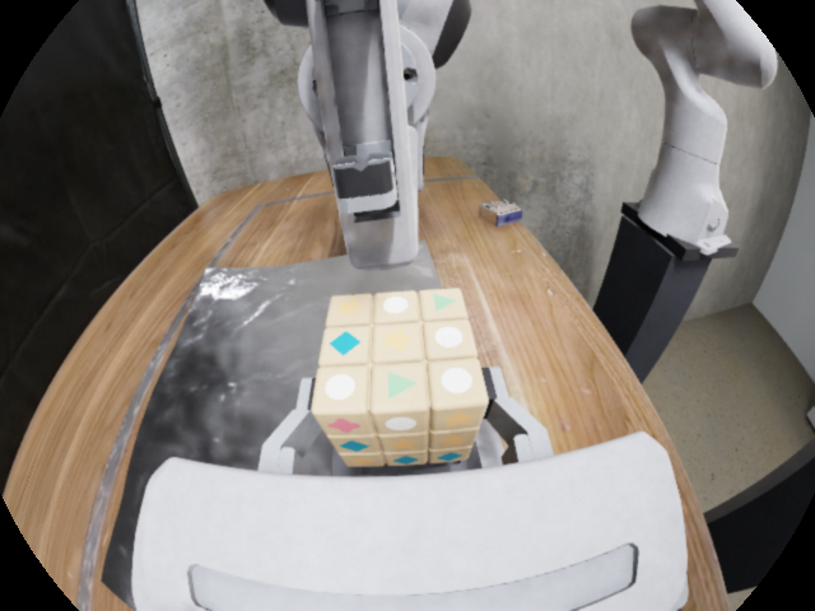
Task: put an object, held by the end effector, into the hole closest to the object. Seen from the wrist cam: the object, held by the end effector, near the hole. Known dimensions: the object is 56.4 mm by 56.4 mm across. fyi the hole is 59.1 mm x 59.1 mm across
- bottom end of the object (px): (404,413)
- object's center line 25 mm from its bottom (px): (401,387)
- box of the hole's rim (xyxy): [357, 381, 461, 475]
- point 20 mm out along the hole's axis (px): (401,409)
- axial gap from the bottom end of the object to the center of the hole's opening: 34.7 mm
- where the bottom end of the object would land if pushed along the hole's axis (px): (409,442)
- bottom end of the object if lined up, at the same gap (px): (399,395)

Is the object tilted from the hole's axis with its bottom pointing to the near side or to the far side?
far side

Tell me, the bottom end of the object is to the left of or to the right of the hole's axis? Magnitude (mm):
right, 1.0 mm

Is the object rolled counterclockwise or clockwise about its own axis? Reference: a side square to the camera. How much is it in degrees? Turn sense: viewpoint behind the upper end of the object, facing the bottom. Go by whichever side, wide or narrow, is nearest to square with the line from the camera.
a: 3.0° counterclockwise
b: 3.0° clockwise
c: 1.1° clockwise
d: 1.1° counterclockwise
b

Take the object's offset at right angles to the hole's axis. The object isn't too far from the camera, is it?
No, it isn't.

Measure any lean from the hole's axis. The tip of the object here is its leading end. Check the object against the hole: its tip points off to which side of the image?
Left

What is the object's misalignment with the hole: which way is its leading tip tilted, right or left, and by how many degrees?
Left, 1.6 degrees

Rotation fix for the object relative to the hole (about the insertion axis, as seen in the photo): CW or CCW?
CCW

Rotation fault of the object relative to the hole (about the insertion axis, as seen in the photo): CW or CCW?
CW
